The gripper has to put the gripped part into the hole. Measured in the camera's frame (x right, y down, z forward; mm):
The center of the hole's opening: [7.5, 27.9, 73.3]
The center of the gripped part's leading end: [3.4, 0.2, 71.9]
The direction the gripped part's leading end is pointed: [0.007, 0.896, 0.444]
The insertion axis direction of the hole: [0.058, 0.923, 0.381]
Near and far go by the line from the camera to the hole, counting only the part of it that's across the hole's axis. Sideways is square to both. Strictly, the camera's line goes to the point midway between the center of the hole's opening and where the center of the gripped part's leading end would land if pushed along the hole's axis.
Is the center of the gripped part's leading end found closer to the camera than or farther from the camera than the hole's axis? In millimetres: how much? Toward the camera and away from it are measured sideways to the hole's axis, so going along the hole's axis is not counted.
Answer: Farther, 9 mm
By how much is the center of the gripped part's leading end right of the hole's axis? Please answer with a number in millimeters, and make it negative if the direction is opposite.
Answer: -3
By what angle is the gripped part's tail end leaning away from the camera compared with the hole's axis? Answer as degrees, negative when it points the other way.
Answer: -4
